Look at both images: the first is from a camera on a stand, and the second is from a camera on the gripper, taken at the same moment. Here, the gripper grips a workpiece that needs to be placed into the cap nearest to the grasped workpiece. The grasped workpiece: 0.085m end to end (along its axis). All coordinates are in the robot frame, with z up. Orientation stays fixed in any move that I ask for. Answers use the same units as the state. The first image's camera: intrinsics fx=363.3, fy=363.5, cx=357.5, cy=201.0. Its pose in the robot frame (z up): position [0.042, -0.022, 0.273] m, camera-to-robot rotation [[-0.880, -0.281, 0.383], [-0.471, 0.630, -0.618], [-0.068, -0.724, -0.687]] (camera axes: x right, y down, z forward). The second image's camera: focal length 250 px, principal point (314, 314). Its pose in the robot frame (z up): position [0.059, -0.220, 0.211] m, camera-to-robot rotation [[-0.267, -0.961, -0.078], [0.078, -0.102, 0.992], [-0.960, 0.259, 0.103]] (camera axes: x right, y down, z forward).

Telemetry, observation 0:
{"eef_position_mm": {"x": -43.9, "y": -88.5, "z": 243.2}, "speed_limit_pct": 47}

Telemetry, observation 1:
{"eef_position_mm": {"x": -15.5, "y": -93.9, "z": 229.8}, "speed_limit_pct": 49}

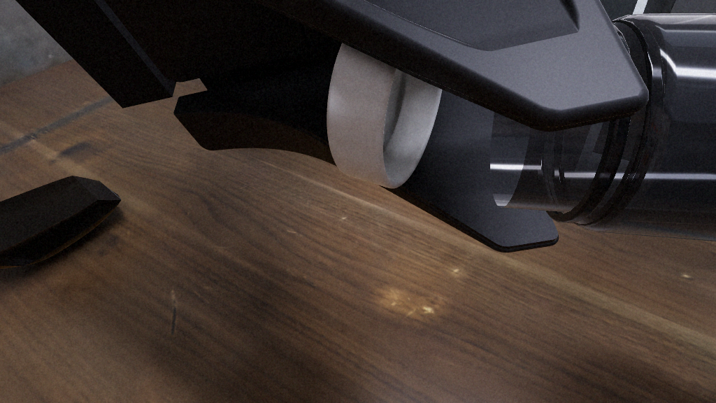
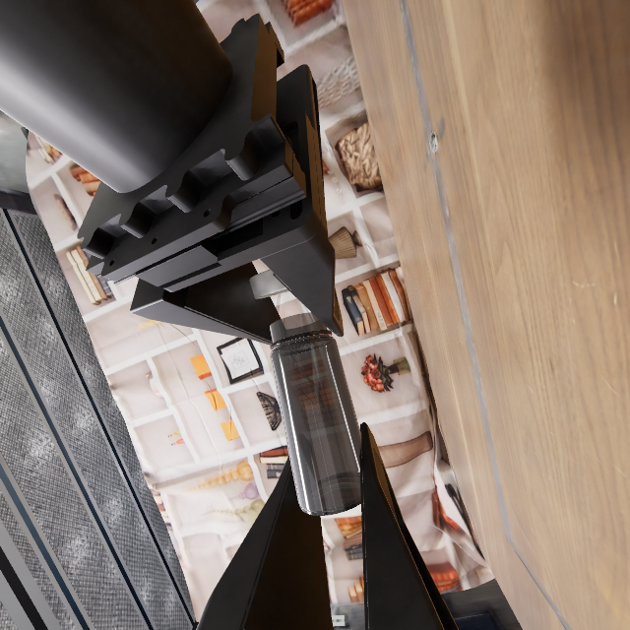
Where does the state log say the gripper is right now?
{"x": -15.5, "y": -93.9, "z": 229.8}
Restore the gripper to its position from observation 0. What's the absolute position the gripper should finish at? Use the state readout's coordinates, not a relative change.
{"x": -43.9, "y": -88.5, "z": 243.2}
